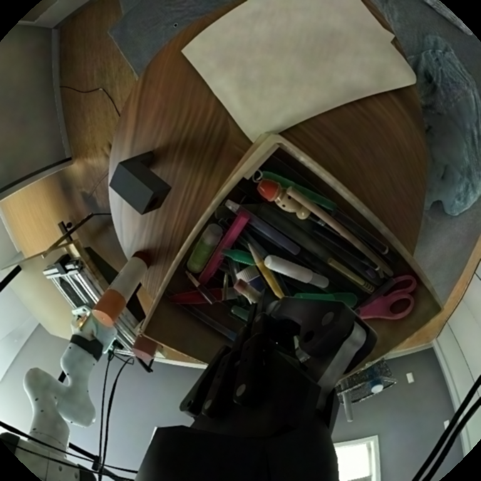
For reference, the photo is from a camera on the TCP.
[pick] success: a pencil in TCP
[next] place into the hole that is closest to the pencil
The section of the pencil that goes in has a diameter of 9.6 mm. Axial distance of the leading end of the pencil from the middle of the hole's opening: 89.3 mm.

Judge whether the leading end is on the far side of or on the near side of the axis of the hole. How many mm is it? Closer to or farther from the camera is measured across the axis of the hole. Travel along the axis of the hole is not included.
Can't tell exactly from this view: probably between 2 mm to the near side and 8 mm to the far side. I'd look again from closer, or from another side.
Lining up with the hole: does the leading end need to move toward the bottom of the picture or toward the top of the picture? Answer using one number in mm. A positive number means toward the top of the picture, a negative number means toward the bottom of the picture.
7
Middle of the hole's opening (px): (153, 203)
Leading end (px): (236, 282)
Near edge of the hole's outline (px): (151, 201)
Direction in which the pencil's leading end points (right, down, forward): [-0.78, -0.62, -0.09]
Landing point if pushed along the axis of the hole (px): (148, 210)
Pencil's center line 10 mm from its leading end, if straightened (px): (246, 290)
